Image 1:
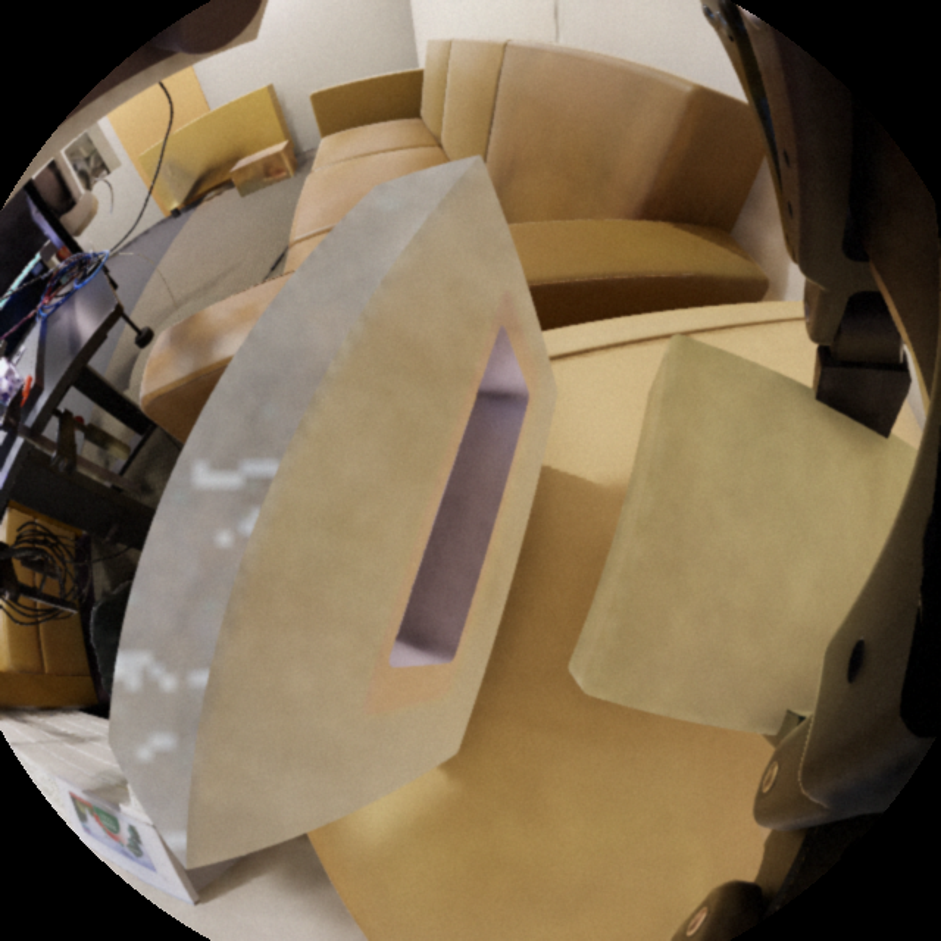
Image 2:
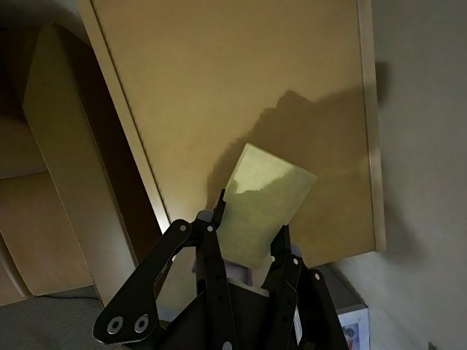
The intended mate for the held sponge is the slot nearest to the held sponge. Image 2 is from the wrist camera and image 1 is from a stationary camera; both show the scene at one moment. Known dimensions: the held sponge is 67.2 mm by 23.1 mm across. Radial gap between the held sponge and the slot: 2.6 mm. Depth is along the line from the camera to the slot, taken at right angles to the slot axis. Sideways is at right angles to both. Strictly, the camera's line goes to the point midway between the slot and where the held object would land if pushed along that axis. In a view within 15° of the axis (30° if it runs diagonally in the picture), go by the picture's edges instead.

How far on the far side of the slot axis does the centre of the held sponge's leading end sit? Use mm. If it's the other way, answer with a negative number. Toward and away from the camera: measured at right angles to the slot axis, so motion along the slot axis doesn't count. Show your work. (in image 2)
Image 2: leading end at (228, 252), slot at (223, 266)
Image 1: leading end at (631, 499), slot at (477, 496)
Let g be the gap along the axis, d the offset away from image 2's camera, and s the offset to the right in image 2
s ≈ -2.2 mm
In image 2 it looks 13.9 mm out along the axis: 0.54 g + 0.84 d + 0.01 s = 13.9
In image 1 it looks 27.7 mm out along the axis: 0.92 g + 0.31 d - 0.25 s = 27.7
Solving: g = 30.5 mm, d = -3.1 mm
Answer: -3.1
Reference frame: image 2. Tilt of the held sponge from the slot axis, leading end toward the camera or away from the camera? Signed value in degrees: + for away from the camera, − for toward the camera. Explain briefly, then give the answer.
If it were straight, the held sponge would be seen about 37° from end-on
It's seen about 50° from end-on
Its rear end leans 50 - 37 = 13° away from the camera, so its leading end points toward the camera
Answer: -13
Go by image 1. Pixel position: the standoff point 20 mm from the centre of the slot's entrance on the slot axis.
(572, 511)
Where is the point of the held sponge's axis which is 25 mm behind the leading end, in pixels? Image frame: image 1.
(745, 538)
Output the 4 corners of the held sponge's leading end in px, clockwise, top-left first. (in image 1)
(672, 328), (577, 693), (564, 670), (647, 391)
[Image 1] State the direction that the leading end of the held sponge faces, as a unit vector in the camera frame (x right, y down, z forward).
[-0.91, -0.30, 0.29]
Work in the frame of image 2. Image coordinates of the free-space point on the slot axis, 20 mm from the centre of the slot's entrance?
(228, 257)
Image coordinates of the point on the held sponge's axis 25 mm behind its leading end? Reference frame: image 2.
(238, 235)
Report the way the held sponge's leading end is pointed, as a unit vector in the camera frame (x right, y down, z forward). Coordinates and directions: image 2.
[-0.42, 0.88, 0.24]
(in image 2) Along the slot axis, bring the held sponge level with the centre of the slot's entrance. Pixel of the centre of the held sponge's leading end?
(221, 268)
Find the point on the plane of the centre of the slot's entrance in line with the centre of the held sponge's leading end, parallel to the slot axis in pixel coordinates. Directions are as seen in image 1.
(478, 477)
